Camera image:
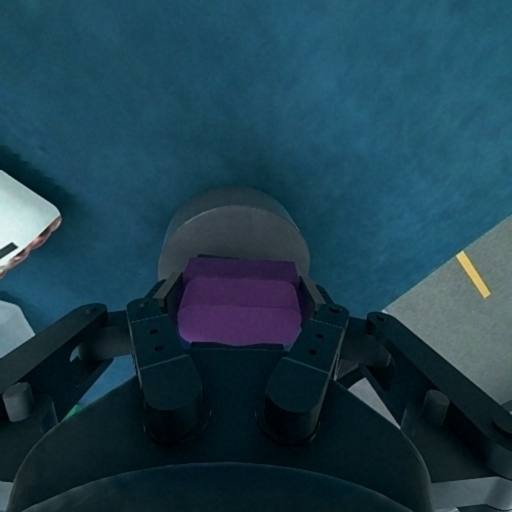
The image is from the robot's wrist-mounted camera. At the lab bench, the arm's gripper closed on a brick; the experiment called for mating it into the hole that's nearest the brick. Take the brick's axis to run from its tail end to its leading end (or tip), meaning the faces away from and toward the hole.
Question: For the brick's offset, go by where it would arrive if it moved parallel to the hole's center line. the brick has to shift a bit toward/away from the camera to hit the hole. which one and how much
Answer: away, 20 mm
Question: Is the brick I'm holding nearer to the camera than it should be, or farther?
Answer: It's nearer than it should be.
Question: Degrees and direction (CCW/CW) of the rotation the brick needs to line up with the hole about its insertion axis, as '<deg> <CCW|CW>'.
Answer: 11 CW
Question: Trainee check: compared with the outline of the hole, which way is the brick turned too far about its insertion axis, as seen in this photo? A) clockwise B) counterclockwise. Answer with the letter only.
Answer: B
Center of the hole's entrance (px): x=237, y=276
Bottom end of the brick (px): x=241, y=280
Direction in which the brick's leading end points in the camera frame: [-0.02, -0.55, 0.84]
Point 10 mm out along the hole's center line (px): x=238, y=284
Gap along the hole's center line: 30 mm
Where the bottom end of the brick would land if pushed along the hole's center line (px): x=236, y=254
